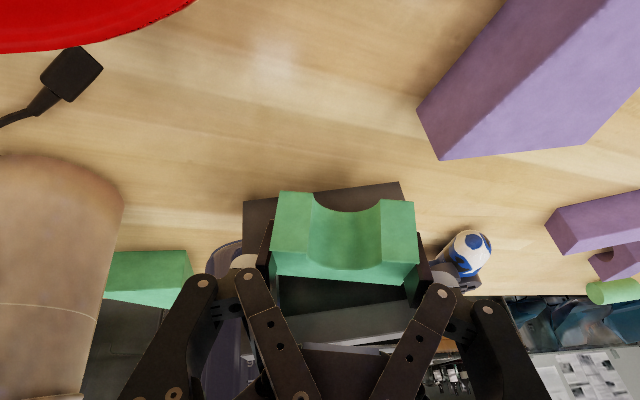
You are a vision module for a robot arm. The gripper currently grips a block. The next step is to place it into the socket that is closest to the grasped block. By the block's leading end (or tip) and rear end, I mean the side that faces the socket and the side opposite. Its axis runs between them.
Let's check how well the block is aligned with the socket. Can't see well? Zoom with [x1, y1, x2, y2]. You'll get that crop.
[230, 160, 470, 400]
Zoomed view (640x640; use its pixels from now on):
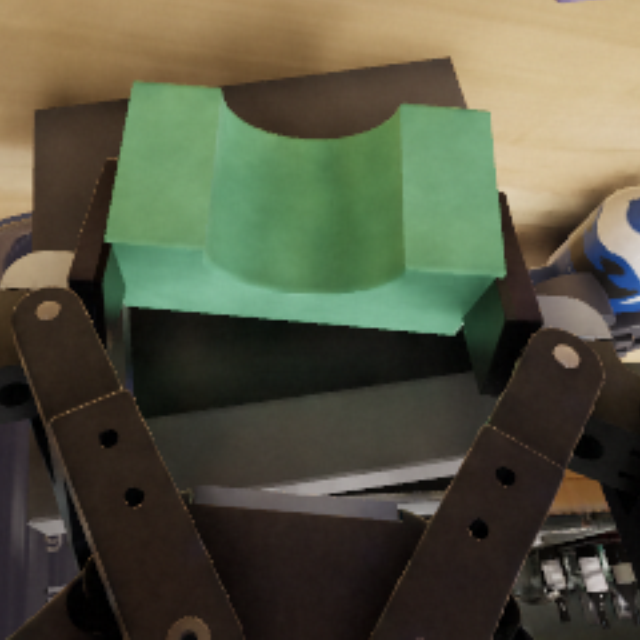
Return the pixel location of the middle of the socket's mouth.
[294, 303]
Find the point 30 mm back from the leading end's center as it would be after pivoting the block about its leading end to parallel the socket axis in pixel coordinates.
[294, 181]
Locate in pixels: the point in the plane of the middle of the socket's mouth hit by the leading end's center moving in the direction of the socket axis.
[291, 254]
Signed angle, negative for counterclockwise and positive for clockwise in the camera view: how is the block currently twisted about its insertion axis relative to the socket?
12°
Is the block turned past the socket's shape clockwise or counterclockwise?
clockwise
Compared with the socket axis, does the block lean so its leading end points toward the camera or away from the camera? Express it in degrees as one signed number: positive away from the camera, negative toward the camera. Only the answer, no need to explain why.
2
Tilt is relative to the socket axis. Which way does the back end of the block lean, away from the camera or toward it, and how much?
Toward the camera, 2 degrees.
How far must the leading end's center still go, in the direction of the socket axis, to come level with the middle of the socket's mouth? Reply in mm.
5.7 mm
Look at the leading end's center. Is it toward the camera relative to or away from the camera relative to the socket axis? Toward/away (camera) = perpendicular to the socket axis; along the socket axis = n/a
away
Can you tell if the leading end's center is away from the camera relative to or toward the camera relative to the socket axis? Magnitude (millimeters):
away, 12.0 mm
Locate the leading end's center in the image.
[292, 244]
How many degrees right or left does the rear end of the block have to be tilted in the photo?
4° left.
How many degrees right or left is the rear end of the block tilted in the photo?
4° right.
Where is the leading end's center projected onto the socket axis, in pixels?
[294, 293]
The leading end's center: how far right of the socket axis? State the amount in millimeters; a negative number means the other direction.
-0.9
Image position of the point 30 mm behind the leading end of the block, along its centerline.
[304, 185]
